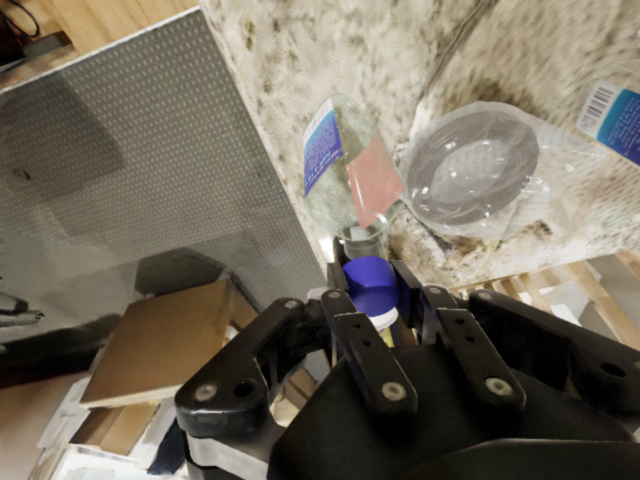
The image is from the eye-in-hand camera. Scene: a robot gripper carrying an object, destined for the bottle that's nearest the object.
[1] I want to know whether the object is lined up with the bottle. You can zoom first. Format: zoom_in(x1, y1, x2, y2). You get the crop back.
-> zoom_in(310, 190, 440, 320)
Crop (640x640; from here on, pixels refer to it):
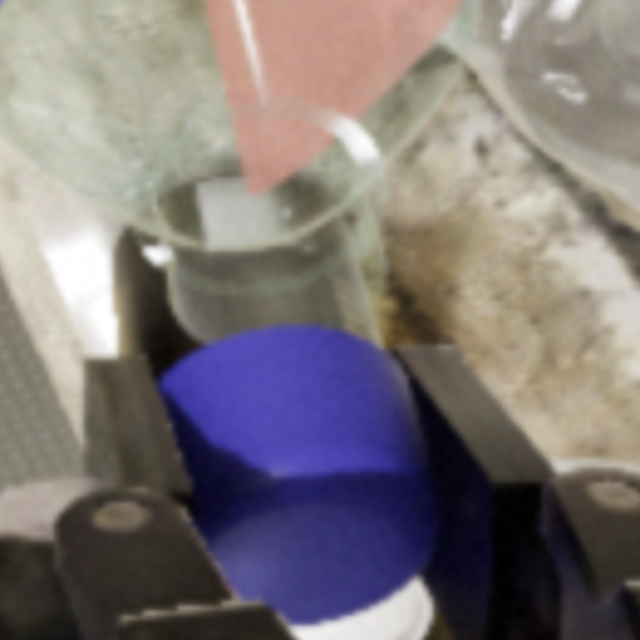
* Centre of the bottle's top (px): (278, 284)
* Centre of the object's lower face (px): (273, 416)
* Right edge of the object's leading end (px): (409, 389)
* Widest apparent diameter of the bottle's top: 220 px
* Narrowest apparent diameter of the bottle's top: 152 px
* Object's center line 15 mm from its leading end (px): (296, 525)
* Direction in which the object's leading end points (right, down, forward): [-0.06, -0.69, 0.72]
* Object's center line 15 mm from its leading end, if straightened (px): (295, 524)
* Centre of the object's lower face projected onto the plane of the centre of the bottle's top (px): (255, 331)
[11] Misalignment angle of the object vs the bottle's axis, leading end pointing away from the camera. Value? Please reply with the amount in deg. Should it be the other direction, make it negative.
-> -1
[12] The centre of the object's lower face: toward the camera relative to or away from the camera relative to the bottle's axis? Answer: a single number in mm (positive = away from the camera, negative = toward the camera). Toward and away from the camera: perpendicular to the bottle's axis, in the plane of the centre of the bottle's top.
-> 7.1
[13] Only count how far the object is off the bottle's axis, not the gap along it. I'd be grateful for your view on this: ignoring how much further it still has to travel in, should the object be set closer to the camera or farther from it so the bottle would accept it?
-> closer
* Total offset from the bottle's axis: 8.1 mm
